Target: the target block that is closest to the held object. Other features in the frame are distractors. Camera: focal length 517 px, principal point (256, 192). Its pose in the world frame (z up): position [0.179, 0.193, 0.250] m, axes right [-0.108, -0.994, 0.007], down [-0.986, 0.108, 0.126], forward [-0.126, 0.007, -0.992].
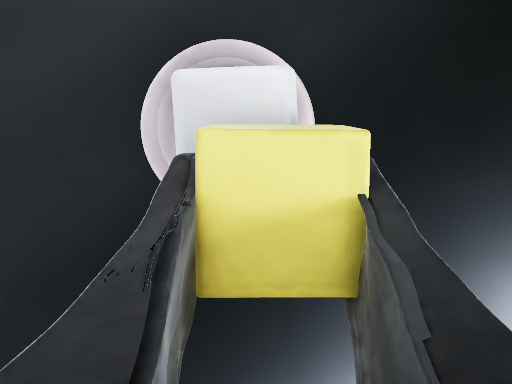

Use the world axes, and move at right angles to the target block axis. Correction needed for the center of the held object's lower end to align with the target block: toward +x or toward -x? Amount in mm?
17 mm +x
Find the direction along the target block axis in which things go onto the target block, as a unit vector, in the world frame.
[0.00, 0.00, -1.00]
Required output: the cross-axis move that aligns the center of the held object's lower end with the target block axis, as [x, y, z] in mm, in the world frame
[17.4, 8.7, 0.0]
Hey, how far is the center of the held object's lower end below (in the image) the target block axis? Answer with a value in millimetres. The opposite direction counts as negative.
16
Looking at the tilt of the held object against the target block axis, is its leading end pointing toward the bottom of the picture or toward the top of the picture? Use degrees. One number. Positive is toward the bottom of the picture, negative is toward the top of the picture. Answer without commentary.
-2
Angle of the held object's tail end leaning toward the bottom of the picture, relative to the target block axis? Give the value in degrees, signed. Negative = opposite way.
2
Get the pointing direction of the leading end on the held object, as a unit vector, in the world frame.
[0.03, -0.01, -1.00]
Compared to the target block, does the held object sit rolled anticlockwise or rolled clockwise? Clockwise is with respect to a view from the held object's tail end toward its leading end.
Clockwise
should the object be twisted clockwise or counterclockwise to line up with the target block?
counterclockwise
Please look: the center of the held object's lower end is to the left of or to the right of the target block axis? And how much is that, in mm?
11 mm right
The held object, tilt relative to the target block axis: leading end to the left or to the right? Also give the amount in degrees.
1° right
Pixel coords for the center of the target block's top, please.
(236, 128)
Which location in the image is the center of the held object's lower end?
(275, 190)
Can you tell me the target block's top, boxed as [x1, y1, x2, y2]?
[171, 65, 299, 190]
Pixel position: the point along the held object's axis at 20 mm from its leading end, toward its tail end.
(278, 204)
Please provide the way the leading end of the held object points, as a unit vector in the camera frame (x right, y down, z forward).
[0.00, -0.16, 0.99]
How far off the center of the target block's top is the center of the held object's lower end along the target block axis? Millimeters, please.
Hard to tell from nearly end-on: about 0 to 7 mm. A side view would help.
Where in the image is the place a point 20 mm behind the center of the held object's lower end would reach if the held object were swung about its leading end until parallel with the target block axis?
(279, 201)
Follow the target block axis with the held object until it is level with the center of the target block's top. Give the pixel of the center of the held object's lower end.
(275, 189)
